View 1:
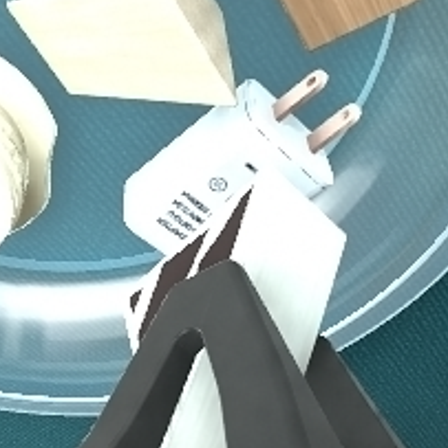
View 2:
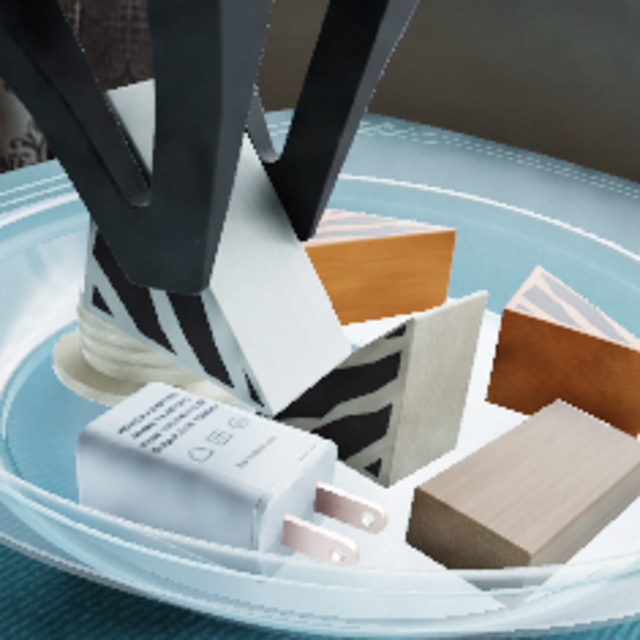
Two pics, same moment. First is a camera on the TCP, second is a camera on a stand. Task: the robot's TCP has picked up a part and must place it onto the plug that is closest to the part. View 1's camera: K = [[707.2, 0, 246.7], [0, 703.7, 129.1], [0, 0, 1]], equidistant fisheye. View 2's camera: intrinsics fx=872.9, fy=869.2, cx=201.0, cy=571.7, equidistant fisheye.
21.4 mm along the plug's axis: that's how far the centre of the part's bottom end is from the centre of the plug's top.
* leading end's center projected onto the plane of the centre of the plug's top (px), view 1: (228, 202)

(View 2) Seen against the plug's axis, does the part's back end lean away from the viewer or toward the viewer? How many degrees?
9.7 degrees toward

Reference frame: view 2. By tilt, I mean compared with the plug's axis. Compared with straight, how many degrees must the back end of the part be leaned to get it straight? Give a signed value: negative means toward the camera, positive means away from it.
+9.7°
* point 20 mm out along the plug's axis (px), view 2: (208, 338)
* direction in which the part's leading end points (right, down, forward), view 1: [-0.29, -0.43, 0.86]

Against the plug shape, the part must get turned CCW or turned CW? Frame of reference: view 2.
CCW

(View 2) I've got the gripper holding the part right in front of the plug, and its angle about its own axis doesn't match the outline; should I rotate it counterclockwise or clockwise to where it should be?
Rotate it 2.6° counterclockwise.
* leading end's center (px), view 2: (217, 330)

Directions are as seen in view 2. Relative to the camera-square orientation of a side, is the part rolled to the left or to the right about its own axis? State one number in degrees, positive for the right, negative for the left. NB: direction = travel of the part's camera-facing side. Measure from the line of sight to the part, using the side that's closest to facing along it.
-29.4
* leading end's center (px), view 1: (235, 266)
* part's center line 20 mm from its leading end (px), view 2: (238, 234)
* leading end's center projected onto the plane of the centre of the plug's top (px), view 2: (215, 431)
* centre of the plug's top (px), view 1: (228, 208)
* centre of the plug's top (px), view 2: (206, 432)
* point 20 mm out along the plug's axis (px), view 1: (235, 267)
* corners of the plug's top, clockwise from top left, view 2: (75, 429), (155, 376), (338, 437), (270, 503)

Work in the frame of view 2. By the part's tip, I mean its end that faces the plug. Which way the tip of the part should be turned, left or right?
It should be turned to the right.

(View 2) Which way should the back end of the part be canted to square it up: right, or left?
It should be canted left.
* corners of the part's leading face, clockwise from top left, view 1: (119, 297), (268, 161), (346, 234), (207, 353)
